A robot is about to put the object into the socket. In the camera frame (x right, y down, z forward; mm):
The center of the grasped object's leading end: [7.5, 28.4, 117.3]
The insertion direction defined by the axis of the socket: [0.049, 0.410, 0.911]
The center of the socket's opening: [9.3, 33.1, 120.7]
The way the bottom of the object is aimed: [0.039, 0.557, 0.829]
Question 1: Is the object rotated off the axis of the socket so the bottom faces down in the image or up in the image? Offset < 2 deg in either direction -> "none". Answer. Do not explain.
Down
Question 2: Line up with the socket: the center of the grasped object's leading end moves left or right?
Right
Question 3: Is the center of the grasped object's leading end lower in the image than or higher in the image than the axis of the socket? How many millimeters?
3 mm higher
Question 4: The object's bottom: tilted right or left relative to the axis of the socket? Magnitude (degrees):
1 deg left
